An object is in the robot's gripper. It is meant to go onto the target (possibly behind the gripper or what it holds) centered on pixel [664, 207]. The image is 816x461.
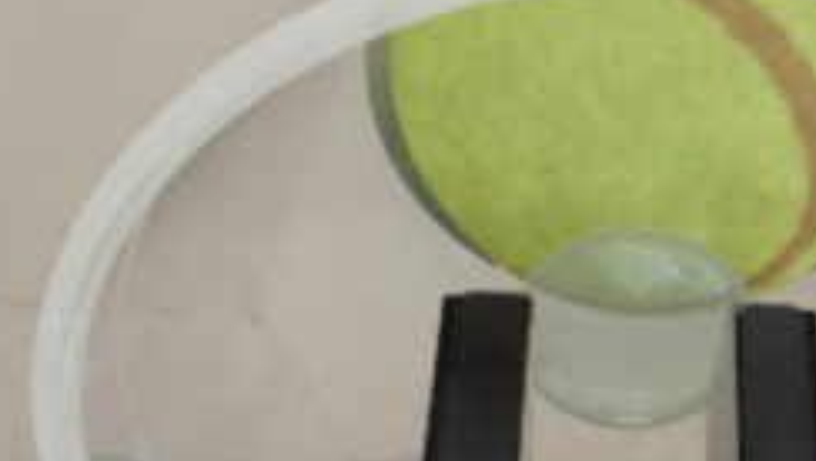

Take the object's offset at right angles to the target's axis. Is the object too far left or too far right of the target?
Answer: left

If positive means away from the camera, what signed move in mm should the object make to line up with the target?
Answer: +4.7 mm

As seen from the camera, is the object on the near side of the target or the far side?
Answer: near
